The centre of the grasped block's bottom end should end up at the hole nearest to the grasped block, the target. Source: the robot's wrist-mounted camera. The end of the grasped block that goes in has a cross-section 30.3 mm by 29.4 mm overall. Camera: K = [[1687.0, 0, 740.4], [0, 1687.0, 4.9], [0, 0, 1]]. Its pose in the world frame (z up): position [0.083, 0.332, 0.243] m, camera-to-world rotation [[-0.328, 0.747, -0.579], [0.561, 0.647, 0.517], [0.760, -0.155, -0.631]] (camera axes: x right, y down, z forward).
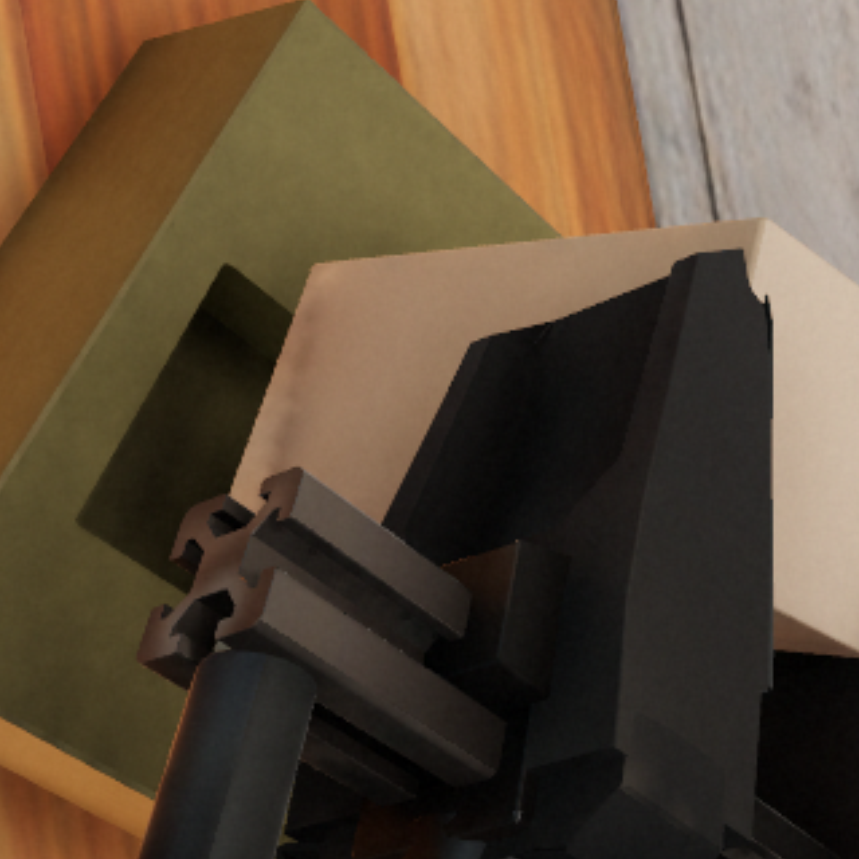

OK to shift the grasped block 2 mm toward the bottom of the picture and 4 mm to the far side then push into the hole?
No. That move goes the wrong way. Twist the grasped block 9.1° clockwise, as seen from its tail end. Shift the grasped block 2 mm toward the bottom of the picture and 4 mm to the near side. Then push it straight in.

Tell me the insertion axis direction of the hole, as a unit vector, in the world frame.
[0.00, 0.00, -1.00]

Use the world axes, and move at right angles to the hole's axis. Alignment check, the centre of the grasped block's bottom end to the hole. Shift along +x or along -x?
+x

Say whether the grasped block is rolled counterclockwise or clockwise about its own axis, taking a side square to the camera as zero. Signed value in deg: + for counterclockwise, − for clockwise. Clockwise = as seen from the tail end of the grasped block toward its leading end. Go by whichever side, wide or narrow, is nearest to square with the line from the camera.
-20.5

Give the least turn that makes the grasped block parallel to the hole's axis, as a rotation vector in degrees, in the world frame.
[0, 0, 0]

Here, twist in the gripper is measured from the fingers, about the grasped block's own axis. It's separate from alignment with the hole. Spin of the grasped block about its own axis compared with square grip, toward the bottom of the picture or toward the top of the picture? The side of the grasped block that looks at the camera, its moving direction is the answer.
Down

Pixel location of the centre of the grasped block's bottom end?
(368, 445)

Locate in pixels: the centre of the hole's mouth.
(258, 460)

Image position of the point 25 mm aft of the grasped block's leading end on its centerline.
(525, 445)

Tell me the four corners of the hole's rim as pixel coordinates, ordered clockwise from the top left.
(225, 260), (415, 411), (291, 661), (69, 519)

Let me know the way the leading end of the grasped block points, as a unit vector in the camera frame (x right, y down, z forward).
[-0.76, 0.16, 0.63]

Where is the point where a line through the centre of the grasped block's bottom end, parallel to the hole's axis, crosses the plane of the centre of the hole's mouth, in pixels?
(291, 443)

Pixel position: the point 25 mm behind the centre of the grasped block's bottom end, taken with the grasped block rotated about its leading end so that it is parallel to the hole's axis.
(525, 447)

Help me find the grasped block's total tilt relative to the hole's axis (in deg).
0.4
